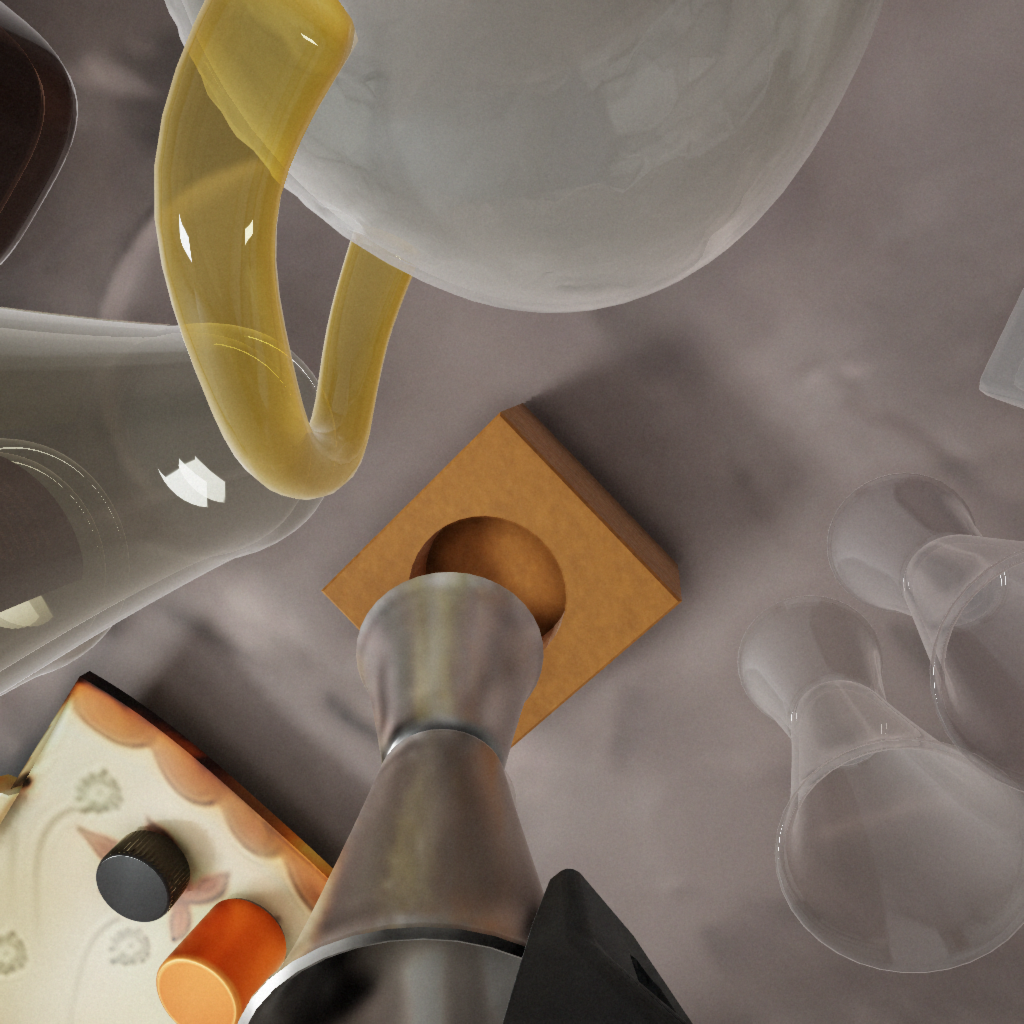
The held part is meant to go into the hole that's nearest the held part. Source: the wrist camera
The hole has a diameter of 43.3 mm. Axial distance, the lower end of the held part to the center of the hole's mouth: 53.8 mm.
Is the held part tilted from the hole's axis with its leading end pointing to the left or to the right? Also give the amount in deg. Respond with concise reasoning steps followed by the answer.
Leading end at (450, 654)
50 mm back along its center line: (439, 826)
If it were straight, that would be at (376, 765)
The difference has a component of 58.5 px to the right
At about 6.29 px/mm, that's 58.5 / 6.29 = 9.3 mm
Its rear end leans asin(9.3 / 50) = 11° that way, so its leading end points to the left
Answer: 11 deg left
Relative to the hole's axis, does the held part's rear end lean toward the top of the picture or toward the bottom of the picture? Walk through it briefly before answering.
Leading end at (450, 654)
50 mm back along its center line: (439, 826)
If it were straight, that would be at (376, 765)
The difference has a component of 62.8 px toward the bottom of the picture
At about 5.97 px/mm, that's 62.8 / 5.97 = 10.5 mm
Its rear end leans asin(10.5 / 50) = 12° that way, so its leading end points toward the top of the picture
Answer: down
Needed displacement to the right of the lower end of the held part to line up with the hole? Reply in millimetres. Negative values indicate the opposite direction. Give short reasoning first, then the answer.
Leading end at (450, 654), hole at (486, 594)
Gap along the axis ≈ 53.8 mm
Pushed straight in, it lands at (495, 586)
Its miss has a component of 9.7 px to the right
Scale that way ≈ 3.64 px/mm
Offset = 9.7 / 3.64 = 2.7 mm
Answer: -2.7
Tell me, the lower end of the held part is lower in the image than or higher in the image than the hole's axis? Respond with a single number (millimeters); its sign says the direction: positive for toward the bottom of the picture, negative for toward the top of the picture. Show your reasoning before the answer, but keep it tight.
Leading end at (450, 654), hole at (486, 594)
Gap along the axis ≈ 53.8 mm
Pushed straight in, it lands at (495, 586)
Its miss has a component of 8.9 px toward the top of the picture
Scale that way ≈ 3.58 px/mm
Offset = 8.9 / 3.58 = 2.5 mm
Answer: -2.5
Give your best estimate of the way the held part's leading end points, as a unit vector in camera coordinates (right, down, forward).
[-0.03, -0.39, 0.92]
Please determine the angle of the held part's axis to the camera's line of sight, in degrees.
32
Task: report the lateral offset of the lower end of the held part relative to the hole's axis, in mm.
3.7
